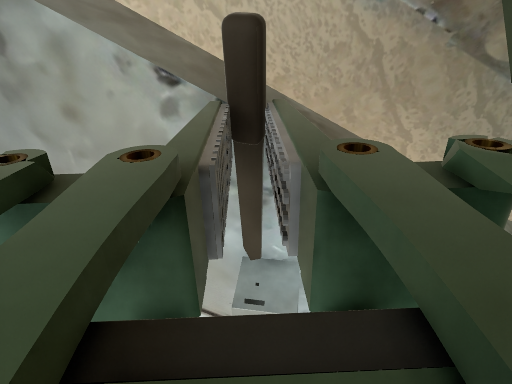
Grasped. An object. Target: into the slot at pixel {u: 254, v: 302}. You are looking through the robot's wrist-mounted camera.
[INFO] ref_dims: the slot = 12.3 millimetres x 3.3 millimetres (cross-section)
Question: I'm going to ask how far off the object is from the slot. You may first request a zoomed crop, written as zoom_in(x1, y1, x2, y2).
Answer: zoom_in(200, 220, 320, 340)
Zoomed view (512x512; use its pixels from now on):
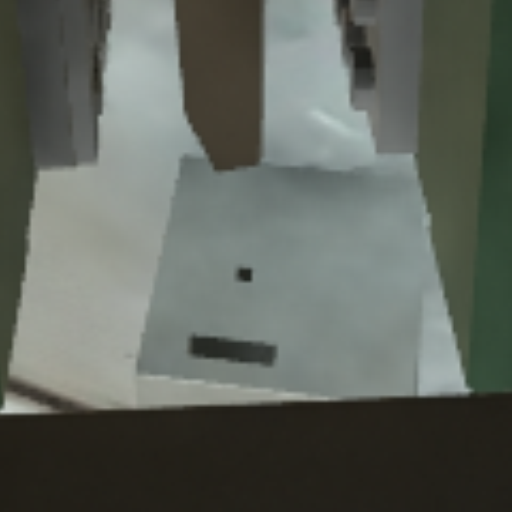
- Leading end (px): [224, 170]
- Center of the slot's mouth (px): [231, 350]
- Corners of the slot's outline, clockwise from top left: [190, 334], [277, 344], [274, 366], [186, 355]
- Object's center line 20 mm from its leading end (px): [220, 65]
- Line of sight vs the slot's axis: 31 deg
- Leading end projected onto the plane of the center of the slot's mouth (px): [229, 287]
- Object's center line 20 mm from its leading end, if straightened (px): [219, 67]

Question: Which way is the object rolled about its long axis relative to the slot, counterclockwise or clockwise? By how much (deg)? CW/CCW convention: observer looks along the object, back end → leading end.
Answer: 11 deg clockwise

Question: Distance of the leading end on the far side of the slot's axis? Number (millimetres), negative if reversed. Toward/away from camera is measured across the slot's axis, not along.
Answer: 10.0

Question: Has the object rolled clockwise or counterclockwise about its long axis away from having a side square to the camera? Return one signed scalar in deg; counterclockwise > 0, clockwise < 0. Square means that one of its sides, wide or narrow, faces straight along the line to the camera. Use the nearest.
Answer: -21

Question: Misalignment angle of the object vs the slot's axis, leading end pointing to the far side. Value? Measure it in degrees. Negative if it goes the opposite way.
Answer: -1
